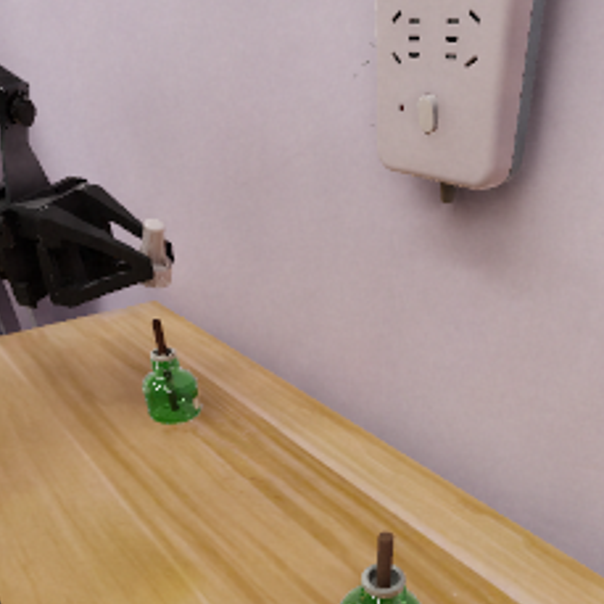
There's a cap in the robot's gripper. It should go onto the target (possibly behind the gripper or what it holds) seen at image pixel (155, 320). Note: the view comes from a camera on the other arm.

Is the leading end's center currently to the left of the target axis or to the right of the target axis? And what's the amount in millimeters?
3.9 mm right

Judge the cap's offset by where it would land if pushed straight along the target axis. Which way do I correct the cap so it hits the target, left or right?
left

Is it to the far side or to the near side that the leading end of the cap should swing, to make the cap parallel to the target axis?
near side

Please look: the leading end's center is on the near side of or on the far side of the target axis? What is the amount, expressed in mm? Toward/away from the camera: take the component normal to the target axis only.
Can't tell exactly from this view: somewhere between 3.0 mm to the near side and 22.0 mm to the far side. A closer look or another angle would help.

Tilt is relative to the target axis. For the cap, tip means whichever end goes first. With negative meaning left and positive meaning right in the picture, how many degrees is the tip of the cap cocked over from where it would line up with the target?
-14°
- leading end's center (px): (151, 277)
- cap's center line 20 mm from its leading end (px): (153, 252)
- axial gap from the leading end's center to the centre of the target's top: 31.2 mm
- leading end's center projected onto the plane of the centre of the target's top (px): (160, 317)
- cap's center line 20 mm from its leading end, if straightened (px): (145, 248)
